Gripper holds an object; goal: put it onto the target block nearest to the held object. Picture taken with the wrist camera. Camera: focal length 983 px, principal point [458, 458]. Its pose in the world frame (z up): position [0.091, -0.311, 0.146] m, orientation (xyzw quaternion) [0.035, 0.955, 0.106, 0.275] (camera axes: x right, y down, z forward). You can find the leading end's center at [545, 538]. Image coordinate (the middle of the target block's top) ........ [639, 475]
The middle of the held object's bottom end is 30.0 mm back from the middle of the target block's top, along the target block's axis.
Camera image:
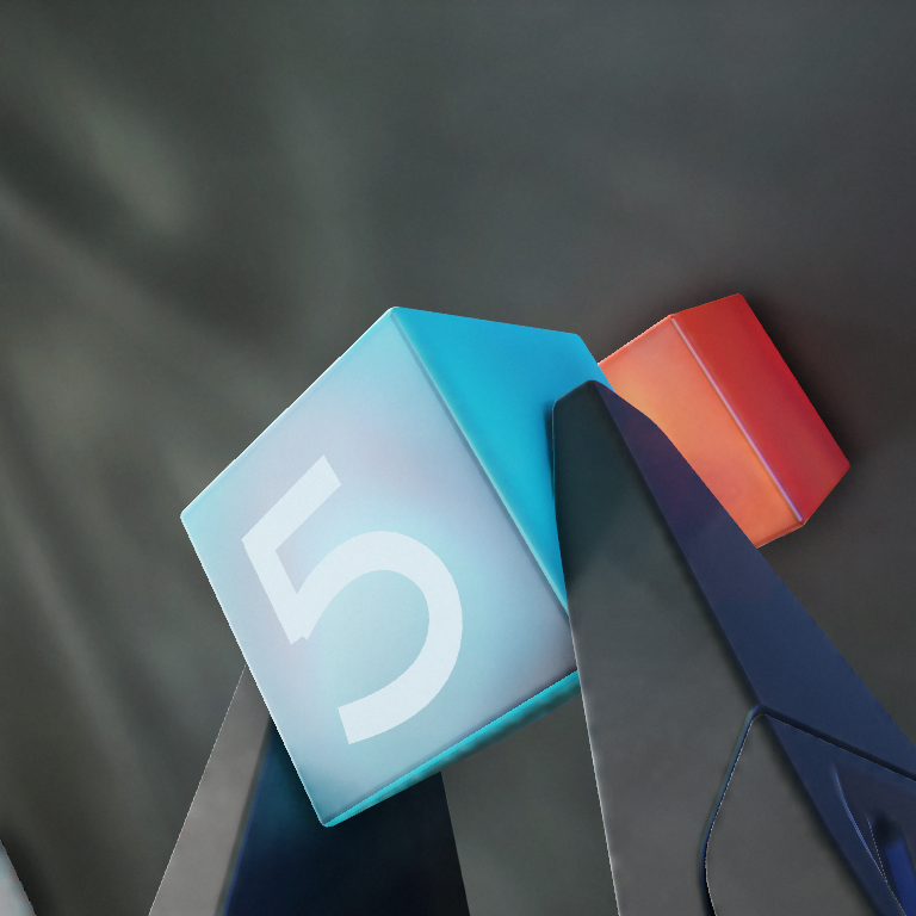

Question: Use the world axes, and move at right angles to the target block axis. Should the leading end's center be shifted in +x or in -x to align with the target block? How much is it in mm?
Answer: 2 mm +x
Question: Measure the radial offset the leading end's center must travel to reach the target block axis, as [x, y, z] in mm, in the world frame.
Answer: [1.5, 0.7, 0.0]
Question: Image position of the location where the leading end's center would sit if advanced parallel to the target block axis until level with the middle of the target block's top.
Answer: [650, 470]
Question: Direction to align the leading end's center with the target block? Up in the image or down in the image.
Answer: Down
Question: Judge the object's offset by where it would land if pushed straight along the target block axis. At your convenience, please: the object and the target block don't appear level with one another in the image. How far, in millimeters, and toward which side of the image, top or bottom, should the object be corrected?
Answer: Toward the bottom, 1 mm
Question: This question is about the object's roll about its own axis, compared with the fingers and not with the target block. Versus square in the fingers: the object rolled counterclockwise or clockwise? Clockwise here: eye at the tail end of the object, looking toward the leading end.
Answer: Counterclockwise
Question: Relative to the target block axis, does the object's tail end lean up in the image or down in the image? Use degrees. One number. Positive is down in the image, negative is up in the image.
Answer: -10
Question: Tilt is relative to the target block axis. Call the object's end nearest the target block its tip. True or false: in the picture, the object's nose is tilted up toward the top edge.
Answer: False
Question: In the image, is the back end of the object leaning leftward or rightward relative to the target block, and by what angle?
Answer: Leftward, 4°
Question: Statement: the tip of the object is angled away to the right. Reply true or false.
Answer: true
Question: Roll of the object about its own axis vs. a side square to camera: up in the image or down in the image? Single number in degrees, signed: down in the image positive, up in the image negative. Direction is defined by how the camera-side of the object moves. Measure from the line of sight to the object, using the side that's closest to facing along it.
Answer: -21
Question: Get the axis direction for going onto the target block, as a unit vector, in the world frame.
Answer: [0.00, 0.00, -1.00]
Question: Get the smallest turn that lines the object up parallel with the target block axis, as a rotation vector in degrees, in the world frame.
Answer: [-11, -2, 0]
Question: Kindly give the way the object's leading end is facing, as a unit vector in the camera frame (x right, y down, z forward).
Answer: [0.56, -0.03, 0.82]
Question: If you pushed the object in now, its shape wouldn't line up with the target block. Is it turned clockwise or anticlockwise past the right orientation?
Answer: It's turned anticlockwise past it.
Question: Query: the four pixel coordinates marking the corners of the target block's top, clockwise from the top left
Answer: [495, 431], [672, 310], [807, 526], [609, 622]
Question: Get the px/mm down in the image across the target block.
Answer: 7.5
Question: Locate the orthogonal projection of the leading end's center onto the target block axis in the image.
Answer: [532, 544]
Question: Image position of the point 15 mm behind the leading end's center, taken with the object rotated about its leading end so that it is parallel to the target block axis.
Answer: [471, 587]
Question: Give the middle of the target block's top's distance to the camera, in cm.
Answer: 12.8 cm
